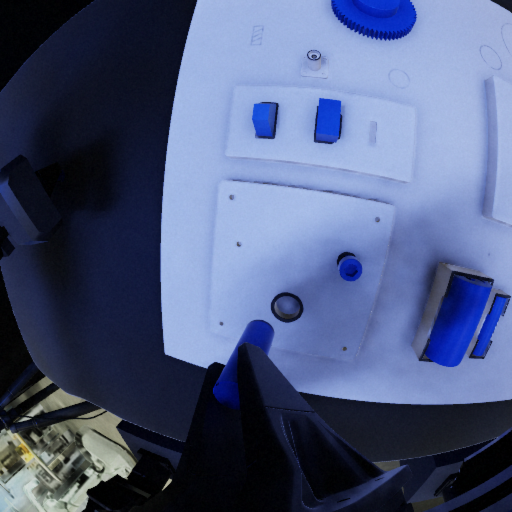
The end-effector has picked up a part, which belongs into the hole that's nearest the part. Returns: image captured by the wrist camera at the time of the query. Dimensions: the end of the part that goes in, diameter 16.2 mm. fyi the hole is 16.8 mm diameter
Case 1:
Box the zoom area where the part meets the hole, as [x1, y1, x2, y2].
[200, 250, 370, 420]
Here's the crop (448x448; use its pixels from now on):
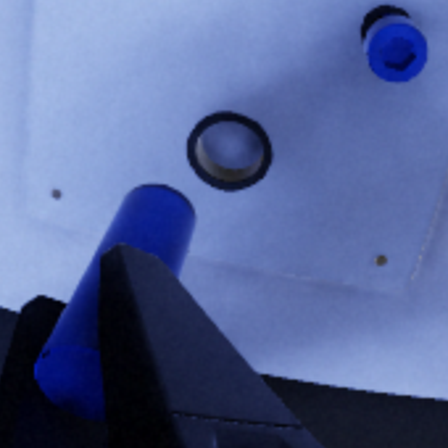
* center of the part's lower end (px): (158, 215)
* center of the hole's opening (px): (229, 153)
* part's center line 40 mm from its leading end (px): (103, 344)
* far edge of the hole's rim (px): (218, 180)
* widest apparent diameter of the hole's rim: 68 px
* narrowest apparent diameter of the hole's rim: 60 px
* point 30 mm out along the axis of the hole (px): (210, 212)
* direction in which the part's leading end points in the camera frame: [0.23, -0.25, 0.94]
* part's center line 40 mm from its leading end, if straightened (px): (99, 339)
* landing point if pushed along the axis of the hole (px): (189, 147)

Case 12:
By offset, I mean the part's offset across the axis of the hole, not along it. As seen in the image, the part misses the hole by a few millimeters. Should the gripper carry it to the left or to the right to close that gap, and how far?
To the right, 9.9 mm

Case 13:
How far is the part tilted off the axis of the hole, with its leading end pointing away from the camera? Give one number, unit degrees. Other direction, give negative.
-1
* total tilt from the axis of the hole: 1 degree
